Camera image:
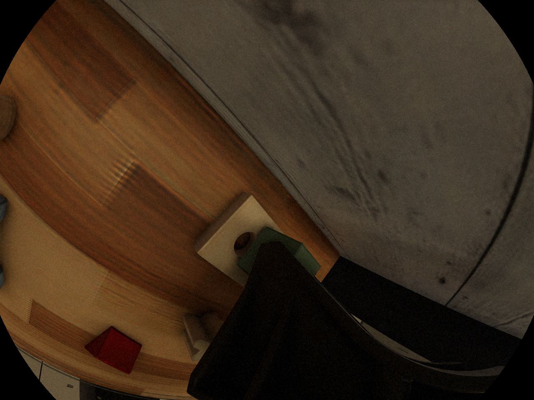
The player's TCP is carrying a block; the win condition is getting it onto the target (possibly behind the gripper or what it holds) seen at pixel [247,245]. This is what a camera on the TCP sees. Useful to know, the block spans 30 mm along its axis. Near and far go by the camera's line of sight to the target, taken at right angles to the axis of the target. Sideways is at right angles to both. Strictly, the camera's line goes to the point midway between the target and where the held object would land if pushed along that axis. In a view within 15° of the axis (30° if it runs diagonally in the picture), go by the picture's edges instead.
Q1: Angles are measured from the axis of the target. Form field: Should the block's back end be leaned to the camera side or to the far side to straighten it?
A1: The back end should be leaned 4° to the camera side.

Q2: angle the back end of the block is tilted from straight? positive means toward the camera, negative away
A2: -4°

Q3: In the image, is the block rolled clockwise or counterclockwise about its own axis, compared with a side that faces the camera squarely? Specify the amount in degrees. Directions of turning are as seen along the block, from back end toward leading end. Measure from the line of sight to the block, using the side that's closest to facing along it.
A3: Clockwise, 5 deg

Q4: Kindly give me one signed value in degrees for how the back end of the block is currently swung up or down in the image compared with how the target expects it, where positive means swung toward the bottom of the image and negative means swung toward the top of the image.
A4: -4°

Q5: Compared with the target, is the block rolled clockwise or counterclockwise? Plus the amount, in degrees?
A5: Counterclockwise, 2 deg

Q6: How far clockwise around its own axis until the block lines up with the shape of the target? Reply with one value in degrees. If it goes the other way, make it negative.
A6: 2

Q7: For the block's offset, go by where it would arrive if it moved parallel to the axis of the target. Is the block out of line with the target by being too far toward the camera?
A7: No

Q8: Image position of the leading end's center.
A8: (263,256)

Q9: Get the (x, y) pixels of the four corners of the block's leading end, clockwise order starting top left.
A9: (265,225), (288,248), (262,282), (234,264)

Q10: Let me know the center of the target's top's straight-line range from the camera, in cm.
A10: 11.9 cm

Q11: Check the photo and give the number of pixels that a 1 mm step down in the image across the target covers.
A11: 1.7

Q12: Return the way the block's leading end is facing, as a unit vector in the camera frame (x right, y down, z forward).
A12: [-0.61, -0.20, 0.76]

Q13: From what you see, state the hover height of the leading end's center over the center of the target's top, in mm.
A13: 2 mm

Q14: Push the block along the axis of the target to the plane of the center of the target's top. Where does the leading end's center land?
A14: (261,254)

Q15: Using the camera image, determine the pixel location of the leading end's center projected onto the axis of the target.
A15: (249,246)

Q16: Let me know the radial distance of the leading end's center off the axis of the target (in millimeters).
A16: 14 mm
